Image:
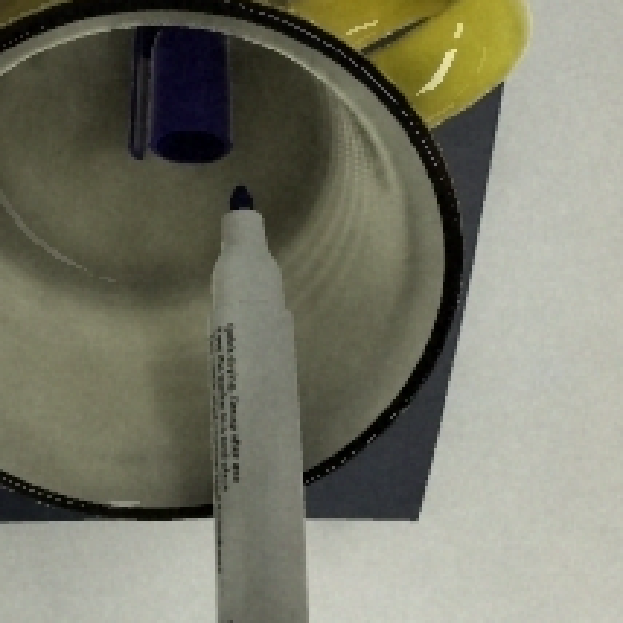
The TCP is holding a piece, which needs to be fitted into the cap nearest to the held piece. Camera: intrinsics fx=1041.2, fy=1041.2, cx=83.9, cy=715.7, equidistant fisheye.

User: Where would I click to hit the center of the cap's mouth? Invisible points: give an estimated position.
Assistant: (190, 146)
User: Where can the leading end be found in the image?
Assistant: (240, 186)
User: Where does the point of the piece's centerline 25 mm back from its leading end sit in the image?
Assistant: (248, 302)
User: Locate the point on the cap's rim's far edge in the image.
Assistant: (191, 162)
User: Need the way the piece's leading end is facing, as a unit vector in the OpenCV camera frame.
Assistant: [0.00, -1.00, 0.09]
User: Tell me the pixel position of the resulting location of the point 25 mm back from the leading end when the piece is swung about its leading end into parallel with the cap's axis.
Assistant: (240, 309)
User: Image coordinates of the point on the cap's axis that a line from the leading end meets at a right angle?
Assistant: (190, 192)
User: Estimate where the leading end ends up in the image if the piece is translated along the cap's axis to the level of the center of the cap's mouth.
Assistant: (239, 140)
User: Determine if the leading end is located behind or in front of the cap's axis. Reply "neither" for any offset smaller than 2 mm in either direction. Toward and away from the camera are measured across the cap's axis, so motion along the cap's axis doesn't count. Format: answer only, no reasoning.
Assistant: In front
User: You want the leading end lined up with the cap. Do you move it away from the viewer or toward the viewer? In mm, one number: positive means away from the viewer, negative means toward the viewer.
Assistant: 3.1
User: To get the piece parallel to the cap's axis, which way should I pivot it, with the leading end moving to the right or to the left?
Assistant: Right
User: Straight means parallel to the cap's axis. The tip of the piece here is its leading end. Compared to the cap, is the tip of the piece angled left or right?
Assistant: Left.
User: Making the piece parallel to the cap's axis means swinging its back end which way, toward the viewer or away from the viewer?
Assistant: Away
